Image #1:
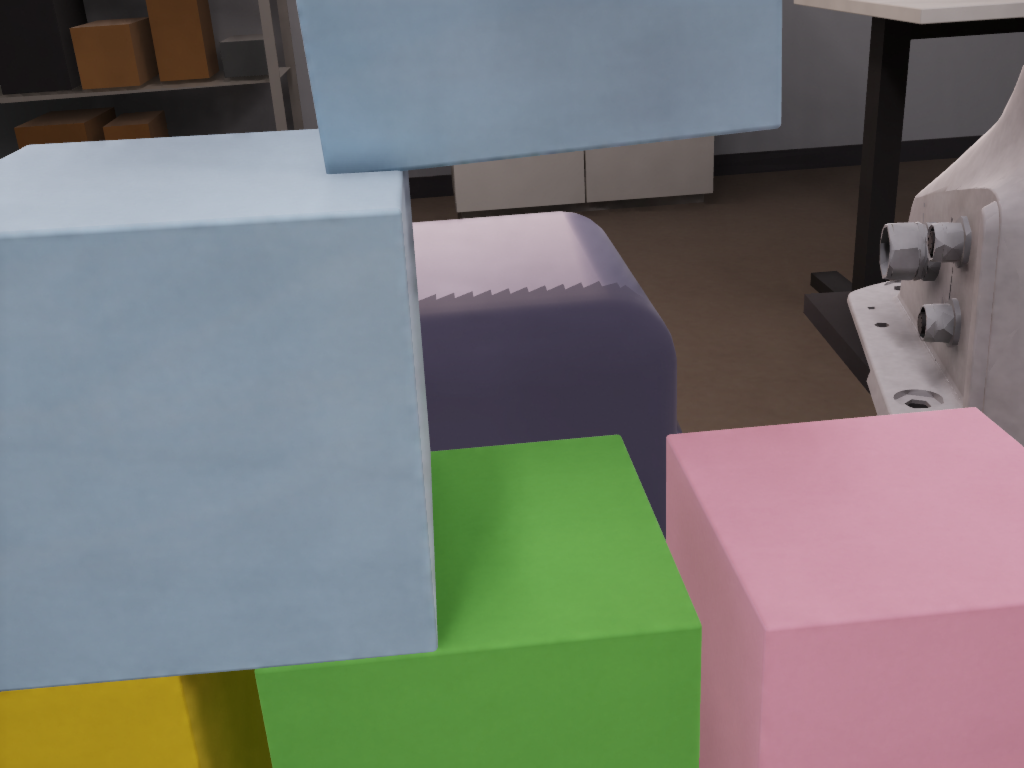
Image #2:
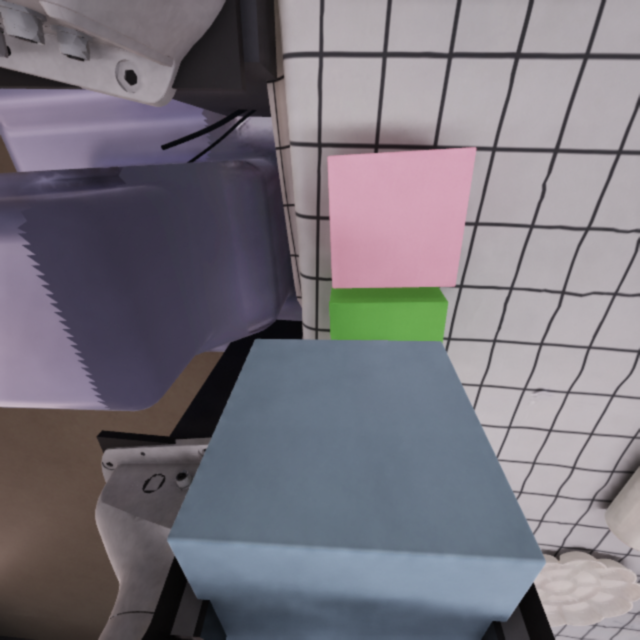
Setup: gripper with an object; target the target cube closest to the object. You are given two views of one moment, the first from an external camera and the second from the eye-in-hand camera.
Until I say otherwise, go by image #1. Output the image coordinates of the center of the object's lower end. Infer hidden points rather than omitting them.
(536, 114)
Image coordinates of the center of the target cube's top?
(547, 523)
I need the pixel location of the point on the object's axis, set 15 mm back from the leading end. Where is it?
(528, 28)
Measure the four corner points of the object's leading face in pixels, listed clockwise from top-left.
(359, 104), (685, 67), (782, 129), (326, 181)
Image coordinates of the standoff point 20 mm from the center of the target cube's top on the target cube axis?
(542, 426)
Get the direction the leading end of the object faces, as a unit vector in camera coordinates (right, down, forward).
[0.10, 0.90, 0.42]
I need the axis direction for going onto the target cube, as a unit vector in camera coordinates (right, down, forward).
[0.06, 0.92, 0.39]
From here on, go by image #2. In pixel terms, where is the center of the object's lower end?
(345, 407)
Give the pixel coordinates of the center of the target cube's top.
(386, 332)
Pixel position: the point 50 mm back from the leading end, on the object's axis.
(345, 534)
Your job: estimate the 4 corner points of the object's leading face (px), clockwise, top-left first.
(254, 337), (441, 340), (417, 462), (273, 456)
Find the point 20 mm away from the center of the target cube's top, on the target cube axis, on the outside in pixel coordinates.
(389, 350)
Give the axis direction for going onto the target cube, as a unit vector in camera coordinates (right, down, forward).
[0.09, -0.46, 0.88]
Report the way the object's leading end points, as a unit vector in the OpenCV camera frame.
[0.07, -0.50, 0.86]
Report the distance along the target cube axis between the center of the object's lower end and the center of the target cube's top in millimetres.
71.2 mm
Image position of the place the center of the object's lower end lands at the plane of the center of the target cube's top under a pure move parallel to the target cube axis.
(347, 327)
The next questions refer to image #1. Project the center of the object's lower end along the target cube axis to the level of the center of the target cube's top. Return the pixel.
(552, 462)
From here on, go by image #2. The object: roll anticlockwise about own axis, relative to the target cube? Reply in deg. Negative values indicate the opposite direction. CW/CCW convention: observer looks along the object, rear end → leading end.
-2
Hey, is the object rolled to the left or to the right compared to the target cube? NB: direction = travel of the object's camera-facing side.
Right
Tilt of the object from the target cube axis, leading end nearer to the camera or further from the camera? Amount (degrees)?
Nearer, 3 deg
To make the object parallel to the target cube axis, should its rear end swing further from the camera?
No
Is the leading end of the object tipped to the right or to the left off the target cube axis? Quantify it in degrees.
Left, 1 deg
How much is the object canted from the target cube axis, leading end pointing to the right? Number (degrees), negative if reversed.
-1
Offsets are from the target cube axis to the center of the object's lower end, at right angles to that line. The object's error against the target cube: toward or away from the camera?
Toward
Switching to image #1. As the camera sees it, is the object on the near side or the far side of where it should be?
the far side
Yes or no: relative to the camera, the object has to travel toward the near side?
Yes
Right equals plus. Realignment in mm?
-1.6 mm
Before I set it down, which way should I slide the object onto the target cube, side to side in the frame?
Left
